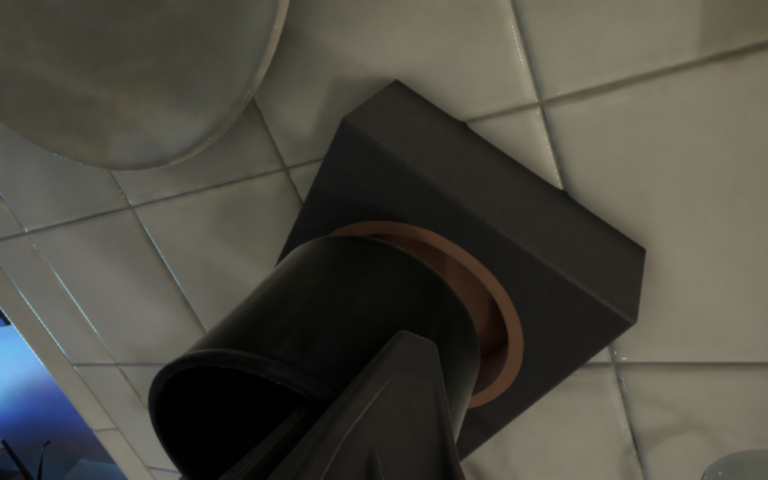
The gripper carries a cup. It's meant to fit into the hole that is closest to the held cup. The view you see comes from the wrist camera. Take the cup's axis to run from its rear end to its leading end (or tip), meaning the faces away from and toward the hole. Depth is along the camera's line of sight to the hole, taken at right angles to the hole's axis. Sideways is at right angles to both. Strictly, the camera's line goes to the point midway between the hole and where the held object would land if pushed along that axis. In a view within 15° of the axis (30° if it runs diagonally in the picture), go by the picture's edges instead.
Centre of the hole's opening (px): (405, 323)
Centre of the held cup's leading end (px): (376, 322)
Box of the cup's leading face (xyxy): [286, 232, 478, 399]
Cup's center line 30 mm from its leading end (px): (334, 388)
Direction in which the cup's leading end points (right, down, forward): [0.39, -0.51, 0.76]
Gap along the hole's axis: 15.9 mm
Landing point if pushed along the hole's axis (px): (396, 294)
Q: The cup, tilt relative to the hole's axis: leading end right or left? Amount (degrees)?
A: Left, 1°
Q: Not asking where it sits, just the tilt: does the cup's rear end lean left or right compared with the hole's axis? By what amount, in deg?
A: Right, 1°
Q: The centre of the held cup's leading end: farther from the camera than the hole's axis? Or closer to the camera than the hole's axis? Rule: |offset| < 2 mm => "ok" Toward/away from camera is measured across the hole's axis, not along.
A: Closer
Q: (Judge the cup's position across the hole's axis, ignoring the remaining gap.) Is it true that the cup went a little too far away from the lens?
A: No
